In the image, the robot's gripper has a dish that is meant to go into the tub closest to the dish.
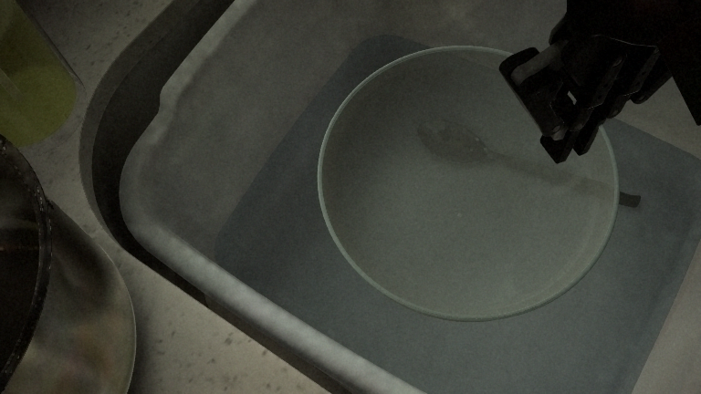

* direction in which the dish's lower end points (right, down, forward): [0.05, 0.38, 0.93]

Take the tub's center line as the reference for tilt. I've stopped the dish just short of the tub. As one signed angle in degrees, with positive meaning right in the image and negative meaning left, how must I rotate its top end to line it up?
-4°

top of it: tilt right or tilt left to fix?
left
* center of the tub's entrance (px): [457, 211]
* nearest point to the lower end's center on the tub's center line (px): [458, 195]
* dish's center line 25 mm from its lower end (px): [460, 197]
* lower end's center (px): [456, 210]
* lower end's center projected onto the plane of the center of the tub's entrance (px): [456, 226]

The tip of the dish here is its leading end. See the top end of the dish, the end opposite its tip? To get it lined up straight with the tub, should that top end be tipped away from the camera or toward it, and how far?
Away from the camera, 6 degrees.
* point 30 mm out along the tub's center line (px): [458, 191]

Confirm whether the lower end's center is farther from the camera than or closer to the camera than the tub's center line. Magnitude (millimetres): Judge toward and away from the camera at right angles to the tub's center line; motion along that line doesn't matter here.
12.6 mm closer

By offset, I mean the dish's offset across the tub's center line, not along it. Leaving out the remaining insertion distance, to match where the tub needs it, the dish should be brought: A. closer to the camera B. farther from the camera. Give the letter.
B
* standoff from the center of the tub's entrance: 25.1 mm
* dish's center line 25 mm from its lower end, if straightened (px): [457, 193]
